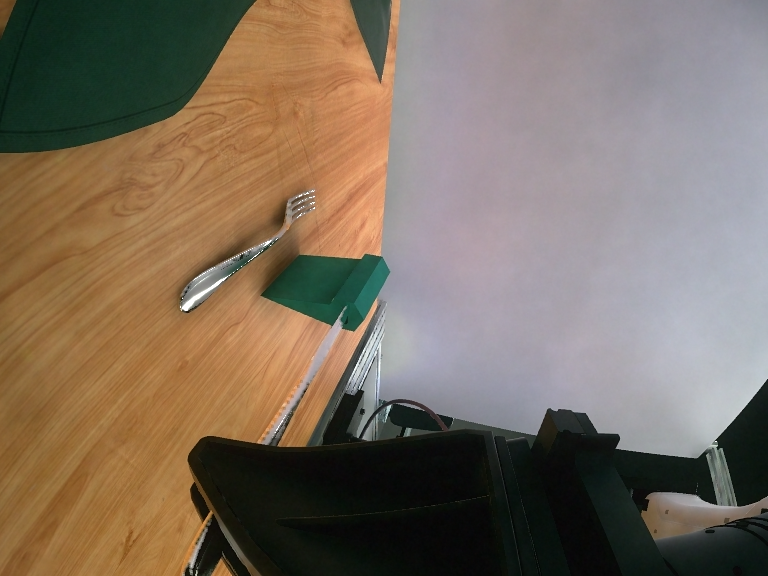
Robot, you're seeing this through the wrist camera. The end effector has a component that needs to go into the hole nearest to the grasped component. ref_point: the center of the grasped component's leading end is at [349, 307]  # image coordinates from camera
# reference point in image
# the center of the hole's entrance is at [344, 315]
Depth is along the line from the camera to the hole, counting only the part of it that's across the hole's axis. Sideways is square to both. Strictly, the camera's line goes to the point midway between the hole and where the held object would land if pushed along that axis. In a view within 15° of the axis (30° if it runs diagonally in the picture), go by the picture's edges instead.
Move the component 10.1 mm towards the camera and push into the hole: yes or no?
No. That move goes the wrong way. Swing the component's back end 19 deg away from the camera, pivoting on its leading end. Move the component 10.1 mm away from the camera. Then guide it straight in.
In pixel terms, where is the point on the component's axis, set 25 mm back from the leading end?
[340, 322]
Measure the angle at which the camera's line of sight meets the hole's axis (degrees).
43 deg
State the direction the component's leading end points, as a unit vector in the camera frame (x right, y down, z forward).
[0.12, -0.29, 0.95]
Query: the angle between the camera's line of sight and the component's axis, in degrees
23 deg
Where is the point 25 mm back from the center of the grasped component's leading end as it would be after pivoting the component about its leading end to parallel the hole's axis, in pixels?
[334, 331]
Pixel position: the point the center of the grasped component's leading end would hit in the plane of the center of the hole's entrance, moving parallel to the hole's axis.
[350, 305]
